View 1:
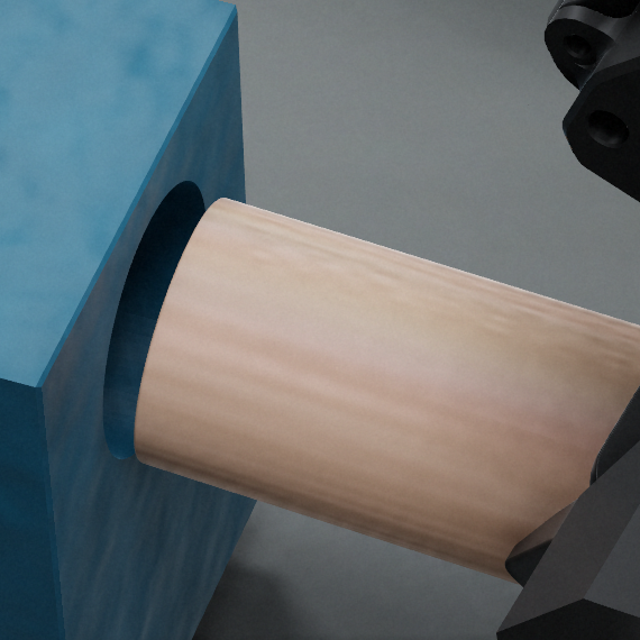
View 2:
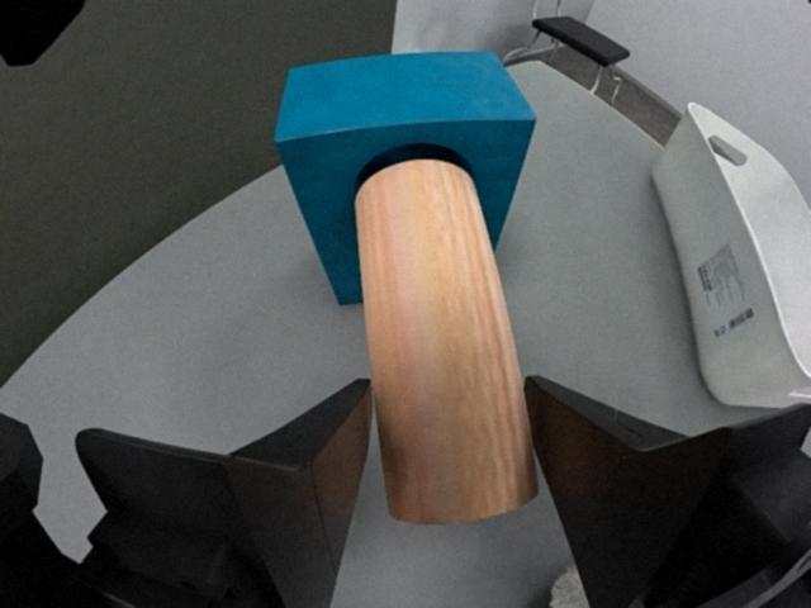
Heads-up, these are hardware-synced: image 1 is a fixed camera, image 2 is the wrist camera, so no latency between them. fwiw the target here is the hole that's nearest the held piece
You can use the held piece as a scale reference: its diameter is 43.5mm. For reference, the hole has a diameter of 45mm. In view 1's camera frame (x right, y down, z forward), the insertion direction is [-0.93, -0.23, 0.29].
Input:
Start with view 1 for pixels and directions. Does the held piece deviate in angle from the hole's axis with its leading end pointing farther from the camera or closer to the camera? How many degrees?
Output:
4.3° closer
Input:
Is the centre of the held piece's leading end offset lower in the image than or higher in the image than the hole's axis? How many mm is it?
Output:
0.4 mm lower
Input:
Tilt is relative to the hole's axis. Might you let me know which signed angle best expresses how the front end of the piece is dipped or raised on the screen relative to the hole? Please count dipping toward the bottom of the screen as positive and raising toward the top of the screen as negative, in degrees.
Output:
-3.0°
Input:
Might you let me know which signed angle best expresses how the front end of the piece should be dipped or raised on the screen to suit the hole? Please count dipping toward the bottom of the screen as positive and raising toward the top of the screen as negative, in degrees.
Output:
+3.0°
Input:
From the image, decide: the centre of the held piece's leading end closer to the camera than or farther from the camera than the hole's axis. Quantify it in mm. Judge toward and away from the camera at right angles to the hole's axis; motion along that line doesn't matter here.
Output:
0.0 mm
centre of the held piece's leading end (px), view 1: (182, 329)
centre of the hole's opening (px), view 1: (155, 320)
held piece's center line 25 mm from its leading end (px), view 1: (332, 377)
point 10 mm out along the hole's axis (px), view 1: (215, 335)
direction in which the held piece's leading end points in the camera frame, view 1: [-0.93, -0.29, 0.22]
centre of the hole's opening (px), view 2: (414, 190)
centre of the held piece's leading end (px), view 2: (415, 199)
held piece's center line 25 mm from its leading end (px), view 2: (426, 260)
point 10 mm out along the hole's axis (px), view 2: (418, 210)
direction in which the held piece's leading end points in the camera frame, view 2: [-0.13, -0.93, 0.34]
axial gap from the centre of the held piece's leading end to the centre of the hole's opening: 4.6 mm
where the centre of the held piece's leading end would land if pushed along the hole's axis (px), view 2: (413, 190)
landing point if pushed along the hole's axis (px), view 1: (155, 322)
